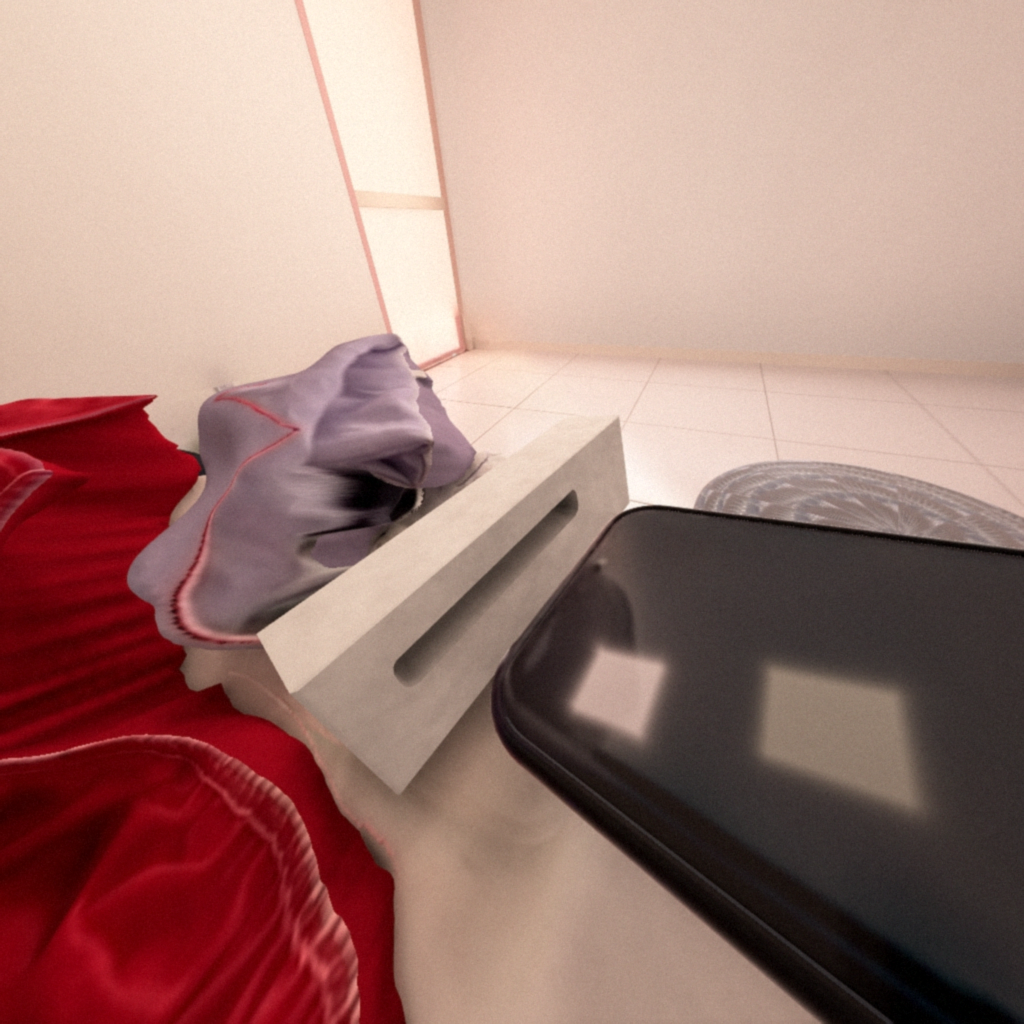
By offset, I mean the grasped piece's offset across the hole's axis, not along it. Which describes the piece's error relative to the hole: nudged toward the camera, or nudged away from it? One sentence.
It's nudged away from the camera.
